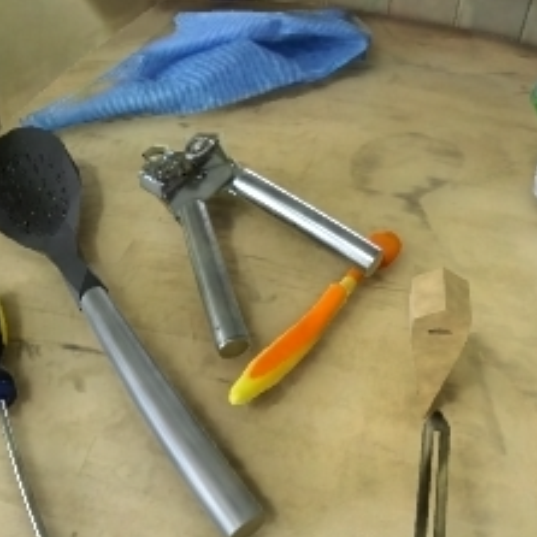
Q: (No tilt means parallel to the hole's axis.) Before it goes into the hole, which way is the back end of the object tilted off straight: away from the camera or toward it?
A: The back end is tilted 5° toward the camera.
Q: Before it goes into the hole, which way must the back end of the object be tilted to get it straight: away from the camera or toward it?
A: The back end must be tilted 5° away from the camera.
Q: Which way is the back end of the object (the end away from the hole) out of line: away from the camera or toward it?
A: Toward it
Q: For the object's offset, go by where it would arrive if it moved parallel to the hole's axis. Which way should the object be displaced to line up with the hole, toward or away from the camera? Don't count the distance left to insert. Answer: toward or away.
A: away
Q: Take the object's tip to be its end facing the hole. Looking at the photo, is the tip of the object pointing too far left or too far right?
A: It's pointing too far right.
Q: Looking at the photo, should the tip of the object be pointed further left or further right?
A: It should be pointed further left.
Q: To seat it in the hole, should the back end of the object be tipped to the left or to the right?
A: right
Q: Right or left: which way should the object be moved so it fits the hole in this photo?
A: right
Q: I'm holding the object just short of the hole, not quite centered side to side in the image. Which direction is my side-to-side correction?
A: Rightward.
